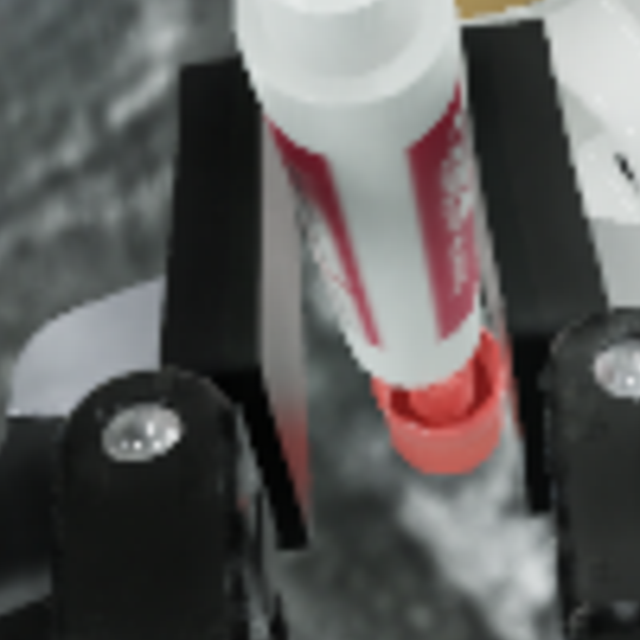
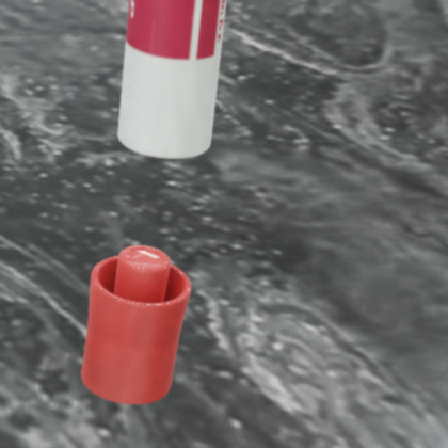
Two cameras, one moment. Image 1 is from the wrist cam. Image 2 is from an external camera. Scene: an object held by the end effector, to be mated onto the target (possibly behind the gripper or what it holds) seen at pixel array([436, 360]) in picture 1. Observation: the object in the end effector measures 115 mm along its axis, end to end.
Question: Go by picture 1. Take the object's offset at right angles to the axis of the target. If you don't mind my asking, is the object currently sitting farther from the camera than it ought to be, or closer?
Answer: closer
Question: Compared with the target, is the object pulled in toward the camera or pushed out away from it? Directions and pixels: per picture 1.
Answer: Pulled in
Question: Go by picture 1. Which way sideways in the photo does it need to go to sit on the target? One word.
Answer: right
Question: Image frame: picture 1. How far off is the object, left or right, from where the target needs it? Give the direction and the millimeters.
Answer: 2 mm left
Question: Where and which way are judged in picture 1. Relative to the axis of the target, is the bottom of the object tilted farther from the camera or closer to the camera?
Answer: farther
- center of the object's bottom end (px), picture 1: [413, 323]
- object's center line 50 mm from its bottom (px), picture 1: [384, 190]
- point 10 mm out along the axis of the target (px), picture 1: [431, 333]
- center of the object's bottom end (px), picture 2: [163, 142]
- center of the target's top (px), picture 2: [144, 257]
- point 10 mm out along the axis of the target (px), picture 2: [152, 209]
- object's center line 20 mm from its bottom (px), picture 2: [174, 37]
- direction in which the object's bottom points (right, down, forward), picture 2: [-0.11, 0.90, 0.41]
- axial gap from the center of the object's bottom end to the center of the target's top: 22 mm
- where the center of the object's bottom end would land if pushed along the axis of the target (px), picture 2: [147, 248]
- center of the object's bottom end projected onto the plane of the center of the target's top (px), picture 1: [425, 382]
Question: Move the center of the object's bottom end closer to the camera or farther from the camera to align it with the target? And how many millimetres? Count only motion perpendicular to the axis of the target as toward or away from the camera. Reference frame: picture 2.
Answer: closer, 4 mm
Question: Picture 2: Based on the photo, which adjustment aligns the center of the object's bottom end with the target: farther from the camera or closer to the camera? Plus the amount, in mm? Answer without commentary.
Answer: closer, 4 mm
